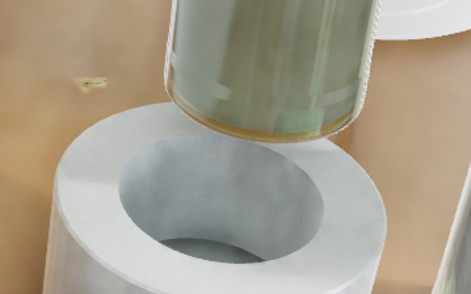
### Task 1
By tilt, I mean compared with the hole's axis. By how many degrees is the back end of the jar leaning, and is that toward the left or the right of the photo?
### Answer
2.6°, toward the left.

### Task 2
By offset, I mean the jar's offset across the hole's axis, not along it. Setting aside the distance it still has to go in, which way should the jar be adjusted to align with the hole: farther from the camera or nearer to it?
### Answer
Nearer

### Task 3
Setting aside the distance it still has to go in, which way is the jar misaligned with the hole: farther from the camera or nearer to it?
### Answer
Farther

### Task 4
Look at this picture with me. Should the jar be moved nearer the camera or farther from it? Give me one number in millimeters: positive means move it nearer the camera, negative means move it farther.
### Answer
+21 mm

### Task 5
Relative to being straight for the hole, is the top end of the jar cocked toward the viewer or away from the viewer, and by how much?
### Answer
Away from the viewer, 2.9°

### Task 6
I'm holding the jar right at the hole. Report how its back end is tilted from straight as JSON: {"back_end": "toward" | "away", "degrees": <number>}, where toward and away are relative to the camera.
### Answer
{"back_end": "away", "degrees": 2.9}

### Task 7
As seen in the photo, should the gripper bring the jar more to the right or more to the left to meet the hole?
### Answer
It should bring it more to the left.
